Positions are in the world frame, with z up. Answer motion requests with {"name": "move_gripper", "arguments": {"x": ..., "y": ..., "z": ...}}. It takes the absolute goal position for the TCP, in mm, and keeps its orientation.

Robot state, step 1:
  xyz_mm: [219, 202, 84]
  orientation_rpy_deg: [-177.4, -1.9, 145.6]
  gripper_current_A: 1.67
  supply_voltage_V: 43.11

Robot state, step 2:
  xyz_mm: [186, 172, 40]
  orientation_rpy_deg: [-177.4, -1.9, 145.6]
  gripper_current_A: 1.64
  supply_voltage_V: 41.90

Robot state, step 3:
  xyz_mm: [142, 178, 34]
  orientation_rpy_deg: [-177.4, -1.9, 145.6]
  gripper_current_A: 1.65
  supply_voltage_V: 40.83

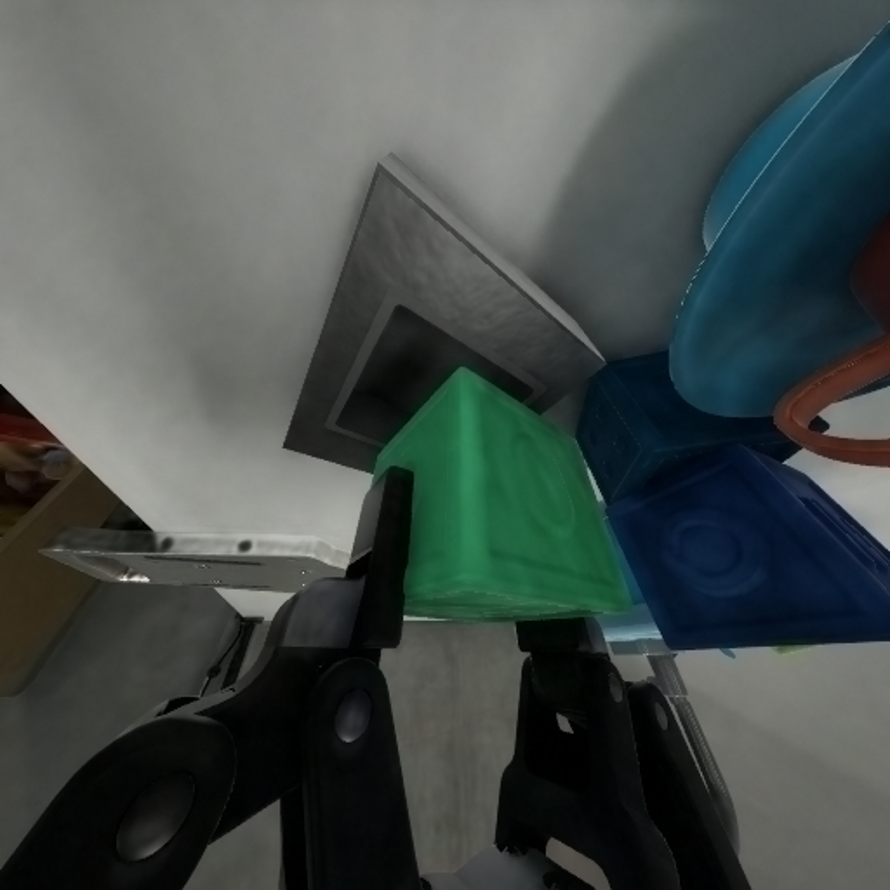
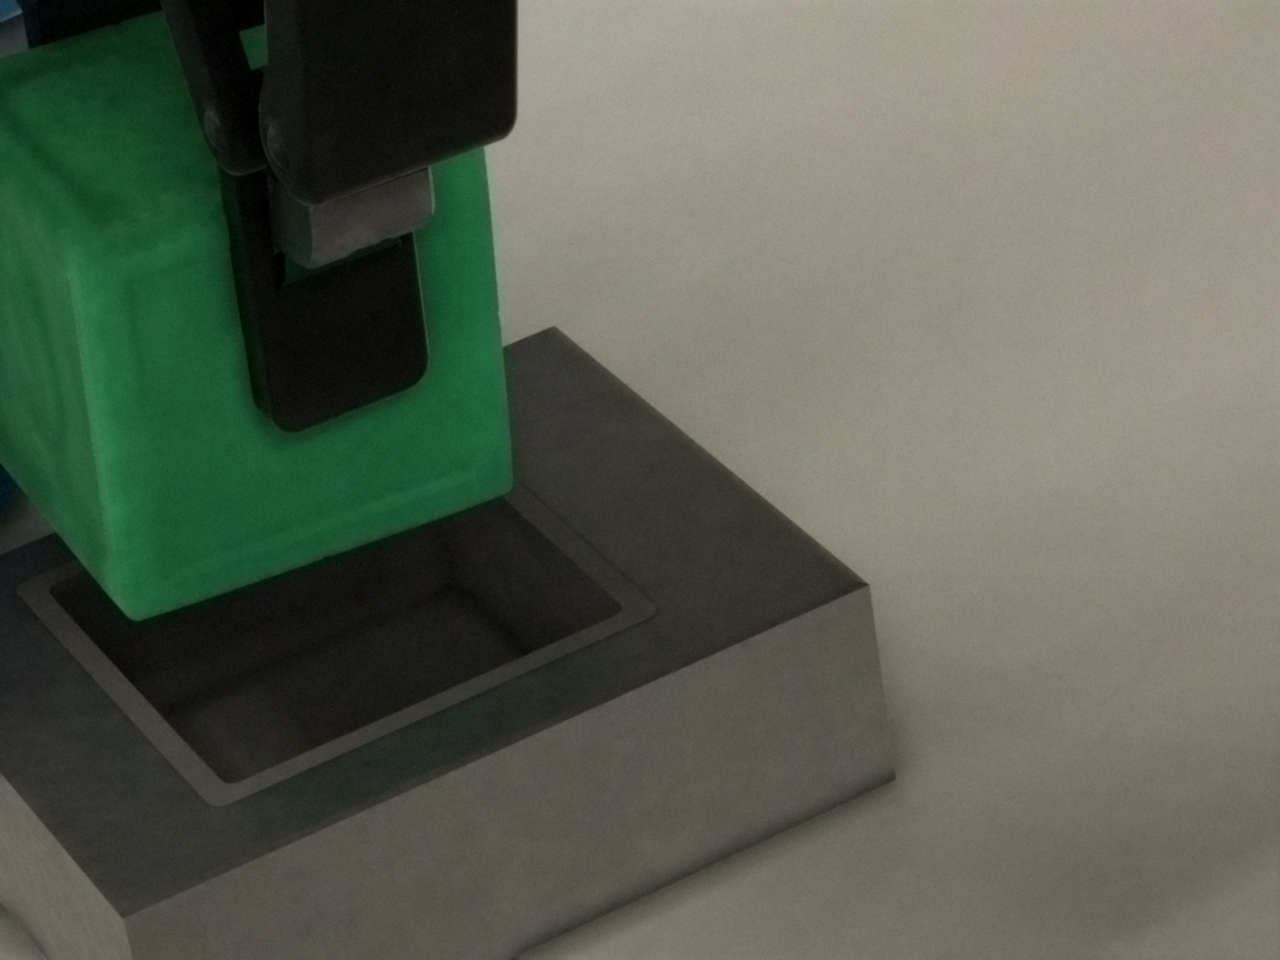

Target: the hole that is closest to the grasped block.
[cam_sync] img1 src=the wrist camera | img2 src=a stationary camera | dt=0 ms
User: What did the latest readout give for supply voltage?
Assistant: 40.83 V

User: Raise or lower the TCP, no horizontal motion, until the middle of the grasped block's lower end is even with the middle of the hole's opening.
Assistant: {"name": "move_gripper", "arguments": {"x": 142, "y": 178, "z": 21}}

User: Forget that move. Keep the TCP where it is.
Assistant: {"name": "move_gripper", "arguments": {"x": 142, "y": 178, "z": 34}}
